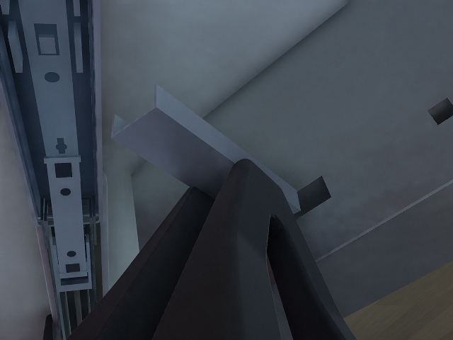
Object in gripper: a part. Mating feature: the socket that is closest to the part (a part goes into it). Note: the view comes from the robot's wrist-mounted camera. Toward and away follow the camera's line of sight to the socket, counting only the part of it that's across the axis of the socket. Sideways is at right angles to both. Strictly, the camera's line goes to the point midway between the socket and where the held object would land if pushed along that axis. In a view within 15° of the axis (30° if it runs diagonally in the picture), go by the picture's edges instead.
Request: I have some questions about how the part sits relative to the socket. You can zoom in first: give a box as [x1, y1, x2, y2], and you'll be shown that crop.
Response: [170, 90, 420, 340]
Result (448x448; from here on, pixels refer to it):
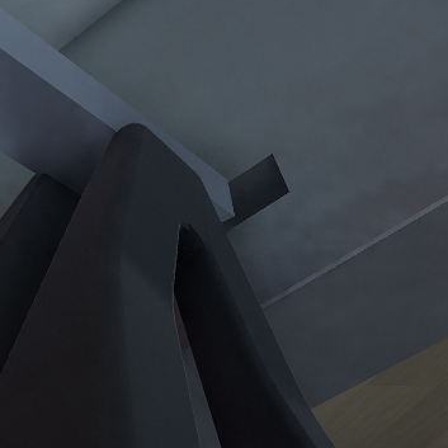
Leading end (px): (194, 215)
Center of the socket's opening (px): (242, 197)
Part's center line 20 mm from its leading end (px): (109, 157)
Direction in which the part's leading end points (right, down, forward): [0.63, 0.44, 0.64]
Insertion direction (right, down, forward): [0.63, 0.42, 0.66]
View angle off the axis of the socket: 40 degrees
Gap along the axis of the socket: 4.3 mm
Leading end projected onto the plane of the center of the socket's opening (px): (210, 225)
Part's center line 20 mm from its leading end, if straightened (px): (109, 160)

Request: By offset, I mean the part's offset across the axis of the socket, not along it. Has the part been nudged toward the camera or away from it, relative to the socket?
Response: Away from it

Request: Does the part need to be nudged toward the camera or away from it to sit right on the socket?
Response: Toward it

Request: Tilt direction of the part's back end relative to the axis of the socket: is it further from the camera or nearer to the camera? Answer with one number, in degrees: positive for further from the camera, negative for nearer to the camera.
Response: 1

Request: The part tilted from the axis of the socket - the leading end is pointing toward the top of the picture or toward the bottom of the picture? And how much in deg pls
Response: Down, 1 degree

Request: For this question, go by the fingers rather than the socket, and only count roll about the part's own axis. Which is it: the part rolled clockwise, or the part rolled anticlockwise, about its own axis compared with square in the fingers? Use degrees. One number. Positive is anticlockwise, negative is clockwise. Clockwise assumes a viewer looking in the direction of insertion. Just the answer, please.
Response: 1

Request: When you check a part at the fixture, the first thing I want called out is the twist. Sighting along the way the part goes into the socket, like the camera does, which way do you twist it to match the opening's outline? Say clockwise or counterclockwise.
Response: counterclockwise

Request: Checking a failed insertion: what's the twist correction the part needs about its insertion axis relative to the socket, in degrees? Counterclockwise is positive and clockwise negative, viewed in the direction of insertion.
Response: 8°
